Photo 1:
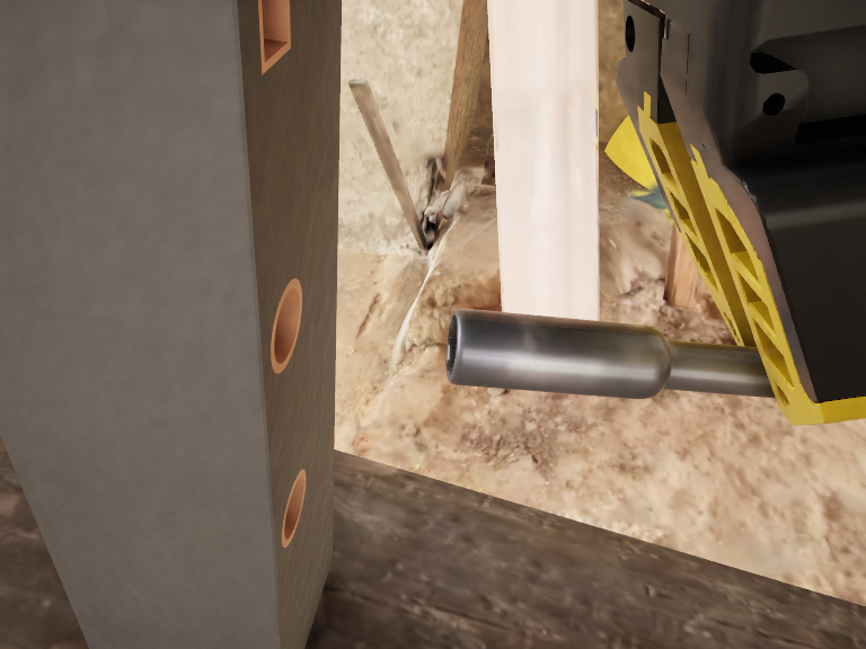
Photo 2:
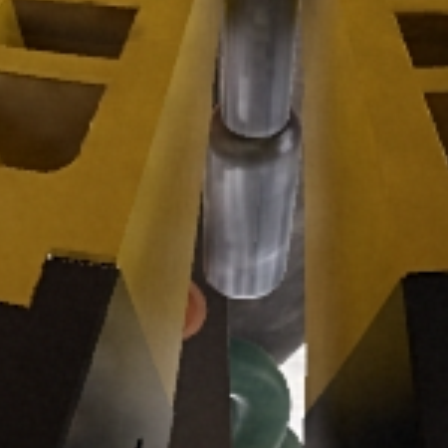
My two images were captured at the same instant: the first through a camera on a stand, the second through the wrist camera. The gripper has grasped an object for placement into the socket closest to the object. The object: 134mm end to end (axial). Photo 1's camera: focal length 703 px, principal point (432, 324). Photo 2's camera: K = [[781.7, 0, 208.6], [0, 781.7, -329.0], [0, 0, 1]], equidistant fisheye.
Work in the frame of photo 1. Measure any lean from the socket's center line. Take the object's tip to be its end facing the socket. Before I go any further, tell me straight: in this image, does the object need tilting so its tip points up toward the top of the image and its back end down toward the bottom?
Yes

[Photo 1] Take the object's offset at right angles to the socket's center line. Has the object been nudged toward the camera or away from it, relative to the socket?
Toward it

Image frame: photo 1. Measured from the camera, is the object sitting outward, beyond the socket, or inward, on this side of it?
Inward

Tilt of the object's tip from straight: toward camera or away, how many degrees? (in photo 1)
Toward, 11°

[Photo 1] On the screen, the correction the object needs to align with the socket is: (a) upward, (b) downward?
(b) downward

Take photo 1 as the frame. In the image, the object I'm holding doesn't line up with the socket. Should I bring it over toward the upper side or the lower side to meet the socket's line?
lower
